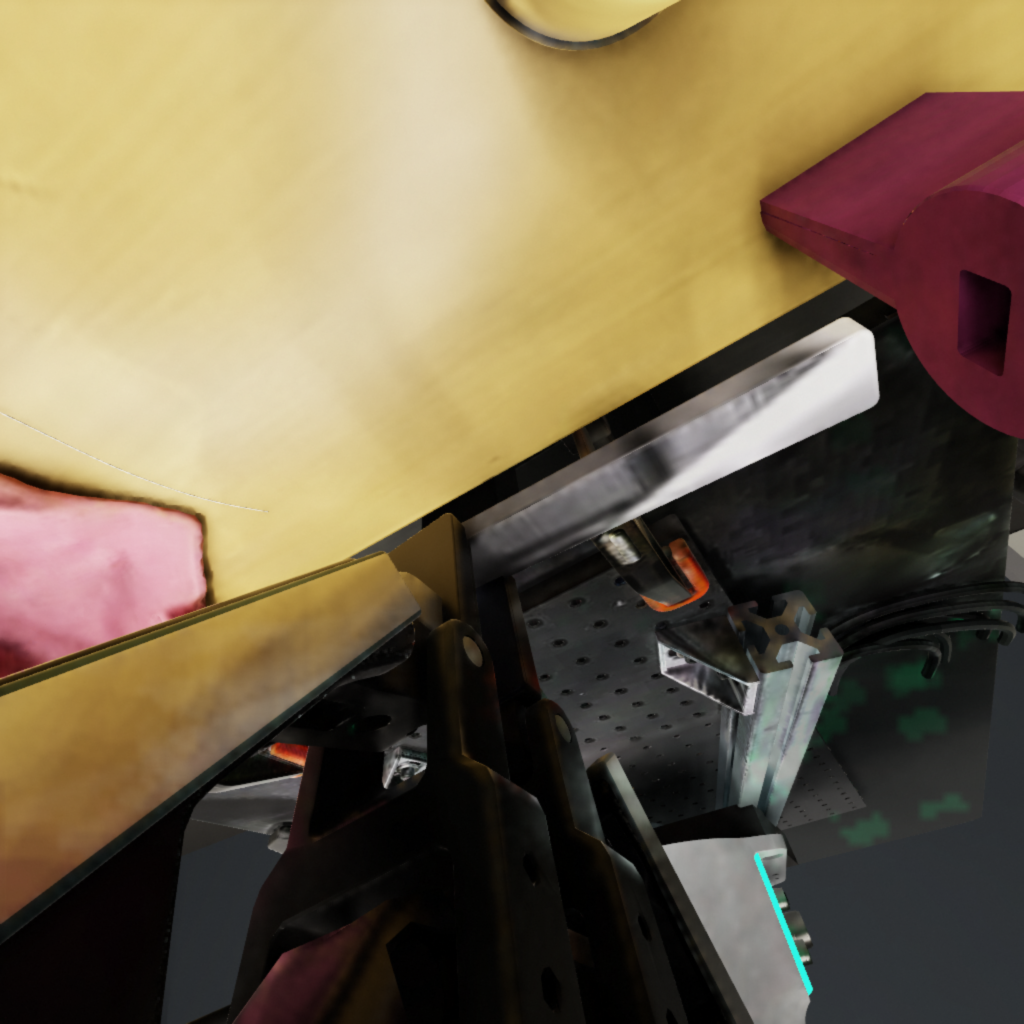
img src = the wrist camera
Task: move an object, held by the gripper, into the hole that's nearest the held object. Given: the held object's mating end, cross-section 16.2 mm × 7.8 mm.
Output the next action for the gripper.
Tilt the object's tail end 3 degrees toward the camera, pivoting on its leading end. Roll it 5 degrees clockwise, as seen from its tail end. Move the object 0.42 cm down in the image and 0.83 cm away from the camera. Then slide it straight in.
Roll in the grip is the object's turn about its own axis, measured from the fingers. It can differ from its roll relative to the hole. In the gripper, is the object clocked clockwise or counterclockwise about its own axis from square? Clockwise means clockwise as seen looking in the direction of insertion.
Clockwise
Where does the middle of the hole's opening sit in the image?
[981, 324]
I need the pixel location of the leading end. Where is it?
[869, 356]
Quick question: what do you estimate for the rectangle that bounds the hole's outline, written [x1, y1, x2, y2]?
[957, 267, 1012, 378]
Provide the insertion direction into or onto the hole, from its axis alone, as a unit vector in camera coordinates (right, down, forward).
[0.84, -0.46, -0.29]
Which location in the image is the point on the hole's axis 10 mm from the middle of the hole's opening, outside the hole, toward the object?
[921, 355]
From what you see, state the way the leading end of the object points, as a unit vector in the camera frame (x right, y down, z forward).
[0.83, -0.43, -0.35]
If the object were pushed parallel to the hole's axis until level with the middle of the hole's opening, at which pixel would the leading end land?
[999, 287]
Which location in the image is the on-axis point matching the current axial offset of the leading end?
[862, 384]
